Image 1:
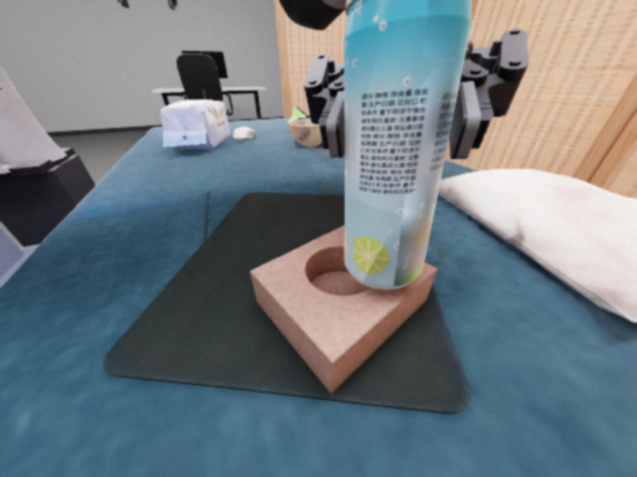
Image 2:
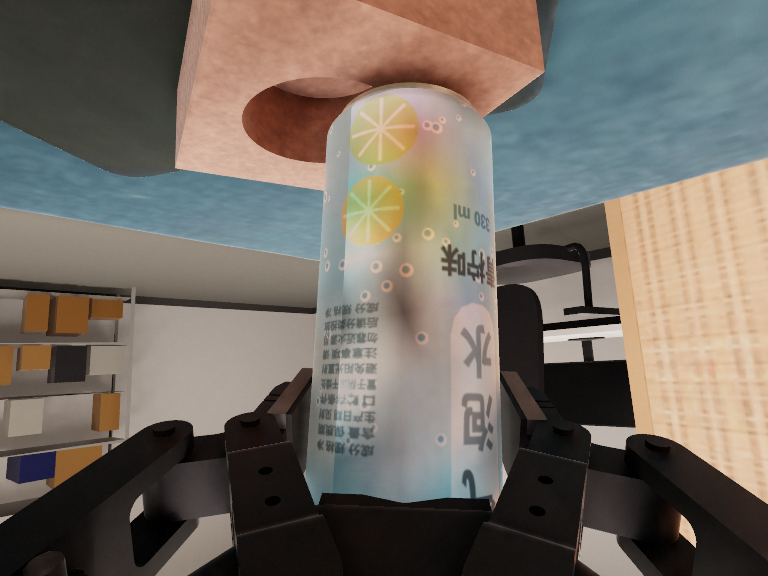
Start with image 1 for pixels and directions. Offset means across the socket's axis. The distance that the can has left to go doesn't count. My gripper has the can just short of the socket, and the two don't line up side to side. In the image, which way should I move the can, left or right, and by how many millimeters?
Left, 29.9 mm
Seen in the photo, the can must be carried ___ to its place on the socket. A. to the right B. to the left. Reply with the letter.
B
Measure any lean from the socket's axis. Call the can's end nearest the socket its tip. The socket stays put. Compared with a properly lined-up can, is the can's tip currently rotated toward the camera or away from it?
The tip is rotated 4° toward the camera.
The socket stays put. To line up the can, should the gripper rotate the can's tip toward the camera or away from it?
Rotate the tip 4° away from the camera.
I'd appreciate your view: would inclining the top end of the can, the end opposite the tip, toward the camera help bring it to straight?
Yes
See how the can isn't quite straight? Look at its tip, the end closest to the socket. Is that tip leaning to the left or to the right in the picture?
Right
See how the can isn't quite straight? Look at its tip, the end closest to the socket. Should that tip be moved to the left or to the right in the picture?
Left
